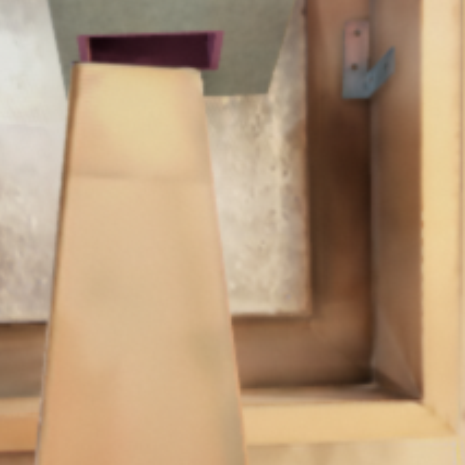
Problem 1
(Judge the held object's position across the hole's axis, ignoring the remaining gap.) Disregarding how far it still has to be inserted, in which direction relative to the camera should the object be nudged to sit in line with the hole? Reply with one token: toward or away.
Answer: toward

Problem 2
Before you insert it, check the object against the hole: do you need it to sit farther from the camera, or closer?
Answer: Closer

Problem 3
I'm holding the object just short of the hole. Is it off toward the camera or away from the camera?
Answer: It's off away from the camera.

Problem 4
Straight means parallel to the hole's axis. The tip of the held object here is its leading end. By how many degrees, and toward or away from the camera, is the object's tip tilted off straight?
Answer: 15 degrees, away from the camera.

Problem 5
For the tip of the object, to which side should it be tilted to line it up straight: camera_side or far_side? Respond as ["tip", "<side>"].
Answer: ["tip", "camera_side"]

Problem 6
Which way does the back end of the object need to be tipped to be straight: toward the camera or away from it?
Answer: The back end needs to be tipped away from the camera.

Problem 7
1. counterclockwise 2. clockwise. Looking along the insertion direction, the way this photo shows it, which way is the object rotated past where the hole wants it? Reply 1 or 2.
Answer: 2

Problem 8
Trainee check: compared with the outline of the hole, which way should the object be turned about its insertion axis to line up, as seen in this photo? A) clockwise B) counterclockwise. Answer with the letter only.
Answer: B

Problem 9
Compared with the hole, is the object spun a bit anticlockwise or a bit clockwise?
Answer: clockwise

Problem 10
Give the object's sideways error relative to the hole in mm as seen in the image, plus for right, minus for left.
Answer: -6.3 mm

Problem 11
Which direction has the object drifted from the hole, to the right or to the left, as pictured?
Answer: It has drifted to the left.
